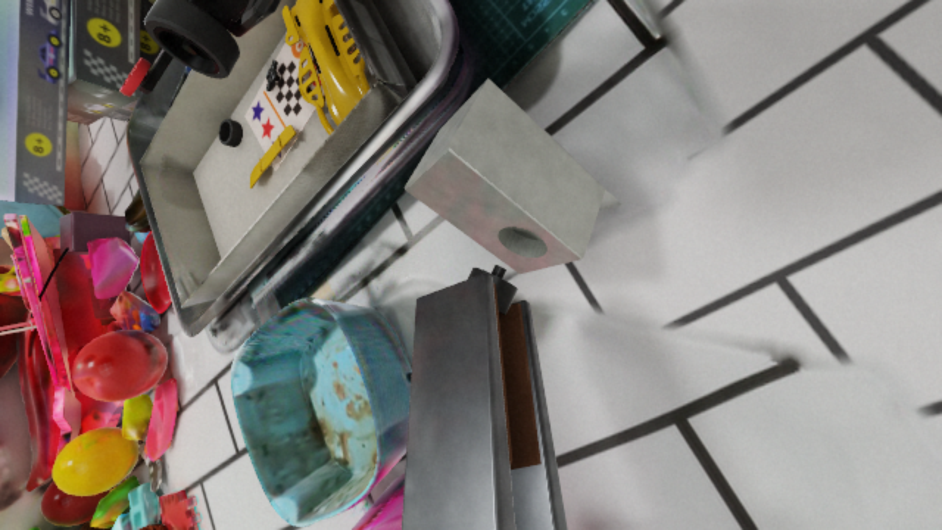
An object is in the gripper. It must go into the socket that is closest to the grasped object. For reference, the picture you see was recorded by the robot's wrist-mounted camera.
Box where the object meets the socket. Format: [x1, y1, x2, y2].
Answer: [420, 160, 570, 310]
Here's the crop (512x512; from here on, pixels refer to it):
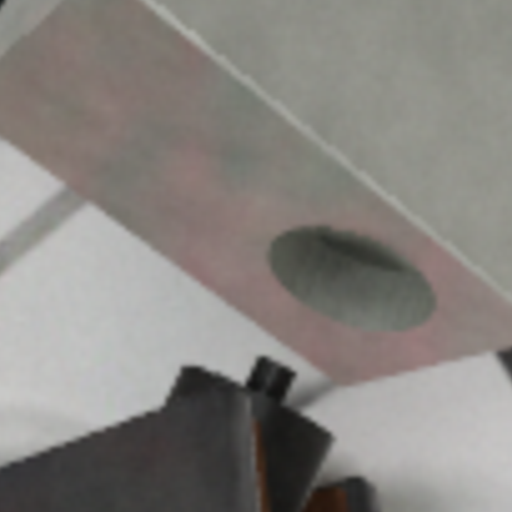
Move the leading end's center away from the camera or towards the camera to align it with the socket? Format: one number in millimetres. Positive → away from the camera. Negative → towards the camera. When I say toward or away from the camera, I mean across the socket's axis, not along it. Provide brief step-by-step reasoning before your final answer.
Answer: Leading end at (277, 365), socket at (350, 281)
Gap along the axis ≈ 12.8 mm
Pushed straight in, it lands at (323, 257)
Its miss has a component of 12.1 px towards the camera
Scale that way ≈ 5.13 px/mm
Offset = 12.1 / 5.13 = 2.4 mm
Final answer: 2.4
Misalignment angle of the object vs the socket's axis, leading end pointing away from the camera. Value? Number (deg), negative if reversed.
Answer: -17
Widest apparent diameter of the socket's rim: 176 px
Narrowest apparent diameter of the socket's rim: 88 px
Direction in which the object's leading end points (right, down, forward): [0.45, -0.89, 0.12]
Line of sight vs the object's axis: 82°
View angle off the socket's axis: 60°
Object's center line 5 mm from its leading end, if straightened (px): (258, 409)
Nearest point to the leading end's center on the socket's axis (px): (306, 388)
